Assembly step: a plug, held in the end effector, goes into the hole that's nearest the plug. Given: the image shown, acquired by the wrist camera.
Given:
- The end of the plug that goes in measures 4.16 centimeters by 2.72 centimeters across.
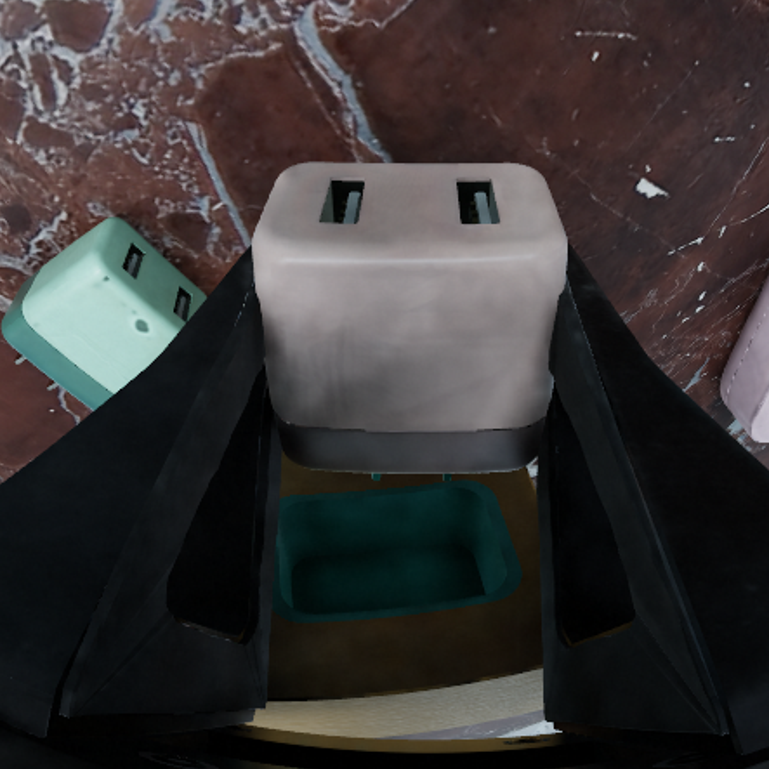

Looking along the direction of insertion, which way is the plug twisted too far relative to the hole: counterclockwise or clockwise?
clockwise
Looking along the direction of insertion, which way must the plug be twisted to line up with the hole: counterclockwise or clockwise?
counterclockwise
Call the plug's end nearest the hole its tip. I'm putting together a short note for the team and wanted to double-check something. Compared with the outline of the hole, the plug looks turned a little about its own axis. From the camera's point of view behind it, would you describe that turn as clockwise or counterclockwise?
Clockwise
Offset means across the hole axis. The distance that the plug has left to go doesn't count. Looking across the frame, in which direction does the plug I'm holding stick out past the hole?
To the right.
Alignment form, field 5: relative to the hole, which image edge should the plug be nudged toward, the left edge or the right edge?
Left edge
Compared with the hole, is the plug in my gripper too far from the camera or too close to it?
It's too far from the camera.
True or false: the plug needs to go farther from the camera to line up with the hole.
False
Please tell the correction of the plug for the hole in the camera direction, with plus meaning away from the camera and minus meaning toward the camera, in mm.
-7.4 mm
